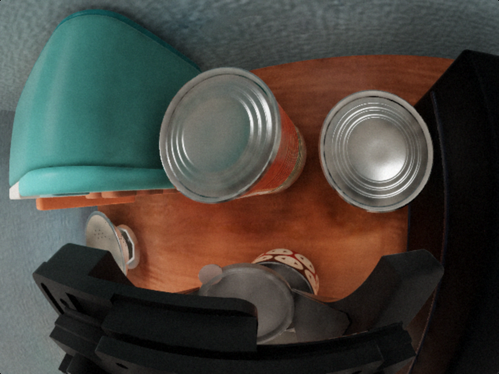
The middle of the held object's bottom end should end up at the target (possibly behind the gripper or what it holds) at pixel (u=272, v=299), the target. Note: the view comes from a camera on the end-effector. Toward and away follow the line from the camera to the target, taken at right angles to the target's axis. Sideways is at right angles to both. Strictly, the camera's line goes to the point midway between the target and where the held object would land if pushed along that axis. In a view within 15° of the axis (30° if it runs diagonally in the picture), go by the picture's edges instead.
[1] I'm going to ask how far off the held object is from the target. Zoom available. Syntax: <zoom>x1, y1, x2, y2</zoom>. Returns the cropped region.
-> <zoom>190, 144, 420, 374</zoom>
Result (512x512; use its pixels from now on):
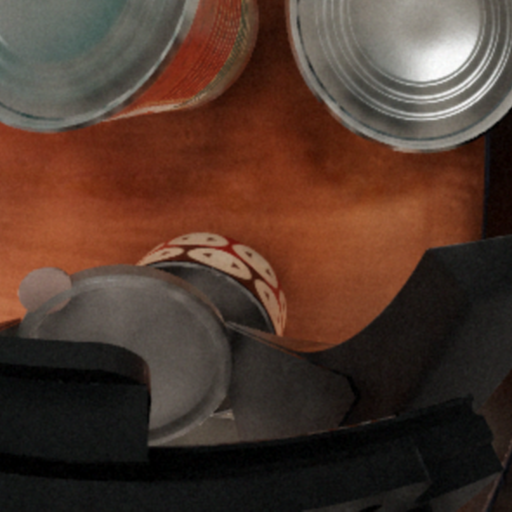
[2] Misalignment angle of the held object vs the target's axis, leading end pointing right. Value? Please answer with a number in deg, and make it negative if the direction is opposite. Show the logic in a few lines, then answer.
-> Leading end at (123, 357)
10 mm back along its center line: (122, 375)
If it were straight, that would be at (109, 373)
The difference has a component of 11.5 px right
At about 3.35 px/mm, that's 11.5 / 3.35 = 3.4 mm
Its rear end leans asin(3.4 / 10) = 20° that way, so its leading end points left
So: -20
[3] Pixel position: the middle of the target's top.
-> (182, 346)
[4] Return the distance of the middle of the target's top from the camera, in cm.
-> 16.6 cm
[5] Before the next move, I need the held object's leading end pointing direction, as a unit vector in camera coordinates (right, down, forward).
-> [0.01, -0.05, 1.00]
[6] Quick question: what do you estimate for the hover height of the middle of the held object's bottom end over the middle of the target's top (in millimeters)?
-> 15.6
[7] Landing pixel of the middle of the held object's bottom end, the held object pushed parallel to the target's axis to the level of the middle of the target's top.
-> (141, 335)
